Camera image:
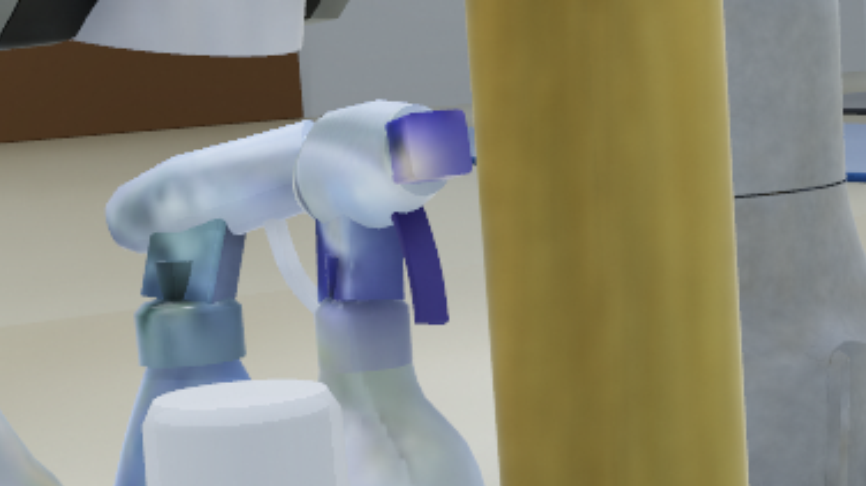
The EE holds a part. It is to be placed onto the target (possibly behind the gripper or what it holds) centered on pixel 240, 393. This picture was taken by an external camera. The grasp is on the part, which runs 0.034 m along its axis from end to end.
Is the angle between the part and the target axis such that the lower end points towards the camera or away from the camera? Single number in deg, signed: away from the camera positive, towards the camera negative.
+8
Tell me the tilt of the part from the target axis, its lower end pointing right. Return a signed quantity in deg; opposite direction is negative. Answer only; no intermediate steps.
-8
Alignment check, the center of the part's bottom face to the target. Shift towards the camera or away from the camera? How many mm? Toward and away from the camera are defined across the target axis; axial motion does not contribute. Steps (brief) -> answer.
Lower end at (168, 34), target at (240, 393)
Gap along the axis ≈ 31.8 mm
Pushed straight on, it lands at (204, 413)
Its miss has a component of 16.4 px towards the camera
Scale that way ≈ 1.79 px/mm
Offset = 16.4 / 1.79 = 9.2 mm
Final answer: 9.2 mm away
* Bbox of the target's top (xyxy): [146, 378, 333, 410]
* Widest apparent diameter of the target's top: 188 px
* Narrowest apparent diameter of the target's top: 28 px
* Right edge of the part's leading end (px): (302, 45)
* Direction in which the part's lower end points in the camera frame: [-0.11, 0.96, 0.27]
